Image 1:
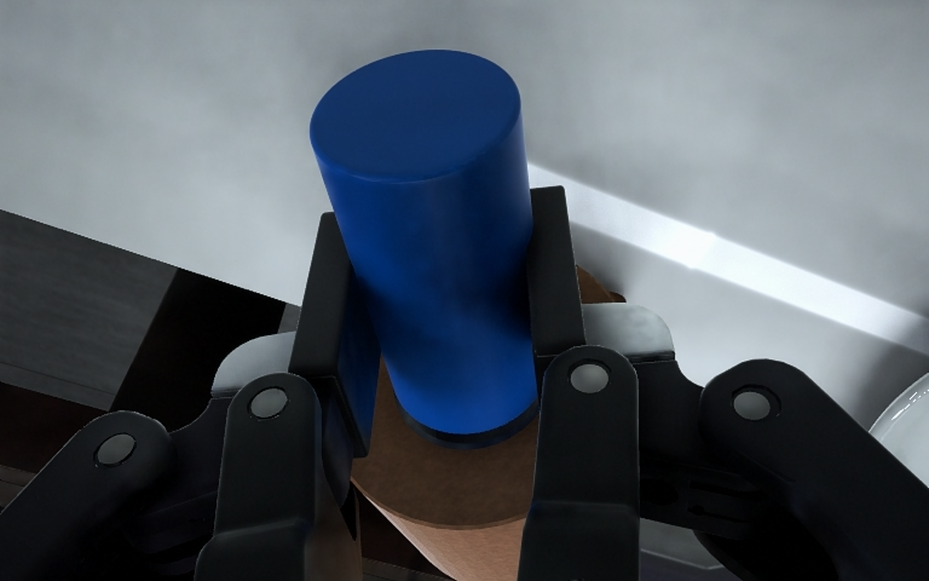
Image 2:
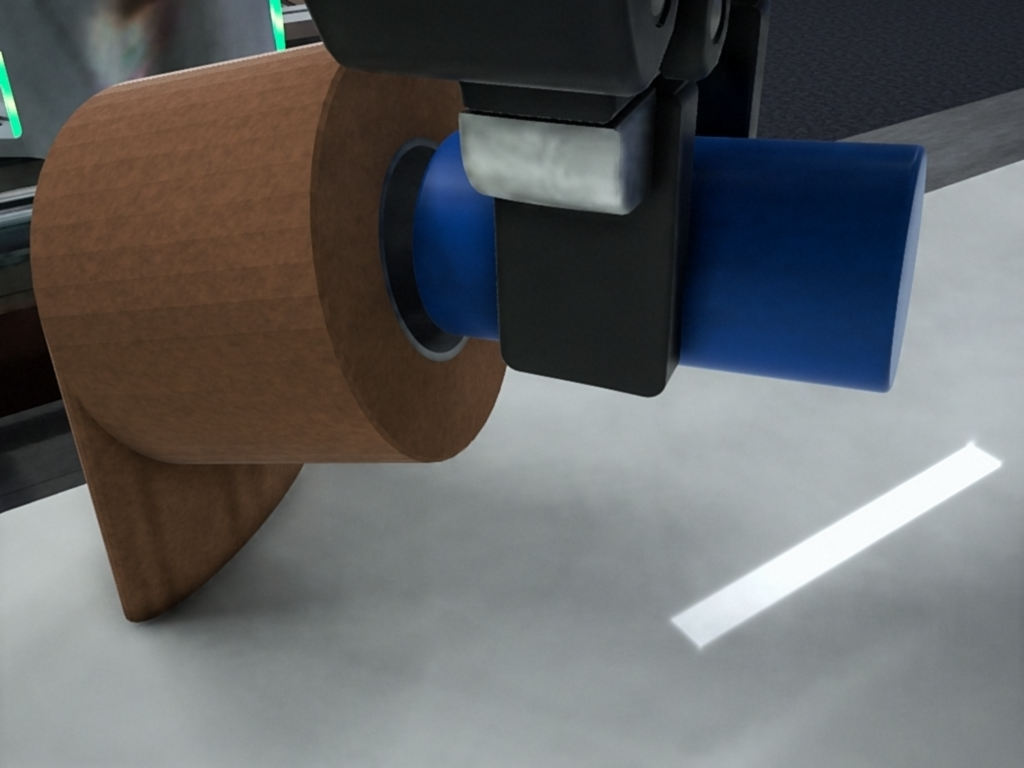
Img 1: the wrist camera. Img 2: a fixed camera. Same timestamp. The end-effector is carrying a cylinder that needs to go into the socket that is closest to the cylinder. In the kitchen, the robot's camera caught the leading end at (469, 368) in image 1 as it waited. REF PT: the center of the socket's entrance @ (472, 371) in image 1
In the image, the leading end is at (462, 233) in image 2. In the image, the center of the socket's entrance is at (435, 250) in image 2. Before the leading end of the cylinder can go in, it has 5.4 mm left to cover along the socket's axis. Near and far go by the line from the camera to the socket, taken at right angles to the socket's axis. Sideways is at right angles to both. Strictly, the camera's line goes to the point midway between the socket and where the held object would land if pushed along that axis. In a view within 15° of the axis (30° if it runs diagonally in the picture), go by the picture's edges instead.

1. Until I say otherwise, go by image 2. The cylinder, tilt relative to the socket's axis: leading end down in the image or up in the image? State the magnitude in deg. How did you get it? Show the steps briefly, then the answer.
Leading end at (462, 233)
50 mm back along its center line: (818, 264)
If it were straight, that would be at (823, 195)
The difference has a component of 67.7 px down in the image
At about 8.09 px/mm, that's 67.7 / 8.09 = 8.4 mm
Its rear end leans asin(8.4 / 50) = 10° that way, so its leading end points up in the image
Final answer: up, 10 degrees
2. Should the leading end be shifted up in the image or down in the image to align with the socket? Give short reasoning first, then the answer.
Leading end at (462, 233), socket at (435, 250)
Gap along the axis ≈ 5.4 mm
Pushed straight in, it lands at (429, 236)
Its miss has a component of 14.3 px up in the image
Scale that way ≈ 6.83 px/mm
Offset = 14.3 / 6.83 = 2.1 mm
Final answer: down
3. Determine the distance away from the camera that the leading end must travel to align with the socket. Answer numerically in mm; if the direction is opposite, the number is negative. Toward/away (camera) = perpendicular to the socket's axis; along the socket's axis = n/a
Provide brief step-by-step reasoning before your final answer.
Image 2: leading end at (462, 233), socket at (435, 250)
Image 1: leading end at (469, 368), socket at (472, 371)
Let g be the gap along the axis, d the offset away from image 2's camera, and s the offset downward in image 2
s ≈ -2.1 mm
In image 2 it looks 4.2 mm out along the axis: 0.89 g + 0.45 d = 4.2
In image 1 it looks -0.4 mm across the axis (right is positive): -0.73 d + 0.69 s = -0.4
Solving: g = 5.4 mm, d = -1.4 mm
Final answer: 1.4
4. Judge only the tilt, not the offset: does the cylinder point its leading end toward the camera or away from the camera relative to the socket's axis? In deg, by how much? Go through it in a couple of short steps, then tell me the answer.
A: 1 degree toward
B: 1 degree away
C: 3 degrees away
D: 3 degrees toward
If it were straight, the cylinder would be seen about 65° from end-on
It's seen about 62° from end-on
Its rear end leans 65 - 62 = 3° toward the camera, so its leading end points away from the camera
Final answer: C
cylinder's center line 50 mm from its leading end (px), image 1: (425, 166)
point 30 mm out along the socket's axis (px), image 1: (430, 288)
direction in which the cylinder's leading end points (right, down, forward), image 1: [0.13, 0.66, 0.74]
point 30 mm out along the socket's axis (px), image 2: (630, 231)
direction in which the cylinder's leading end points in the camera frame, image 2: [-0.90, -0.14, 0.41]
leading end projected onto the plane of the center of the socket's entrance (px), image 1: (476, 381)
